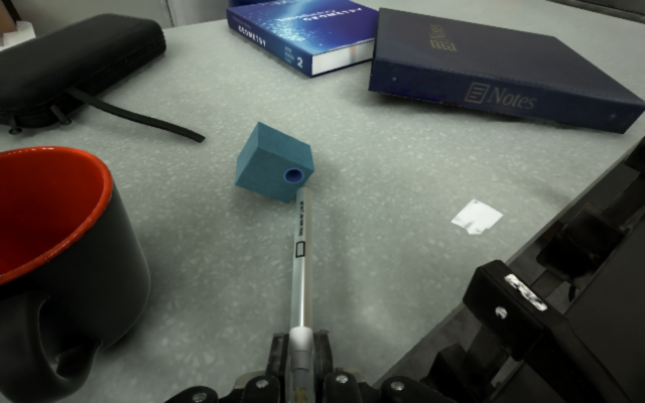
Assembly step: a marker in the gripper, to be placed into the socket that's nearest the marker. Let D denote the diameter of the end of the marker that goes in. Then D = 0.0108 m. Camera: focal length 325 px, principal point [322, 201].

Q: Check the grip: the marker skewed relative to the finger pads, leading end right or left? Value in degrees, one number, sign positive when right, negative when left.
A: +2
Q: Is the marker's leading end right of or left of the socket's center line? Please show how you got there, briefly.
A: Leading end at [304, 191], socket at [293, 176]
Gap along the axis ≈ 20.6 mm
Pushed straight in, it lands at [301, 172]
Its miss has a component of 8.4 px right
Scale that way ≈ 1.35 px/mm
Offset = 8.4 / 1.35 = 6.2 mm
Answer: right
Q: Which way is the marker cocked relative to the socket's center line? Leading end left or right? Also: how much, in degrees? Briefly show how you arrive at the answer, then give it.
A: Leading end at [304, 191]
50 mm back along its center line: [303, 249]
If it were straight, that would be at [312, 249]
The difference has a component of 8.8 px left
At about 1.71 px/mm, that's 8.8 / 1.71 = 5.1 mm
Its back end leans asin(5.1 / 50) = 6° that way, so its leading end points right
Answer: 6° right
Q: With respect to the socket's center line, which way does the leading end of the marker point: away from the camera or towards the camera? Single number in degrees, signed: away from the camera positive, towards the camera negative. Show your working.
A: Leading end at [304, 191]
50 mm back along its center line: [303, 249]
If it were straight, that would be at [312, 249]
The difference has a component of 0.8 px towards the camera
At about 1.03 px/mm, that's 0.8 / 1.03 = 0.8 mm
Its back end leans asin(0.8 / 50) = 1° that way, so its leading end points away from the camera
Answer: +1
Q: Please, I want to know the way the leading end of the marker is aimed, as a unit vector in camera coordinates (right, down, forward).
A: [-0.03, -0.70, 0.71]
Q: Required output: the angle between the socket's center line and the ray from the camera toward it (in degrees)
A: 40
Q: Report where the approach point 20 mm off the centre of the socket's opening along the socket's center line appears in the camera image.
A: [295, 194]
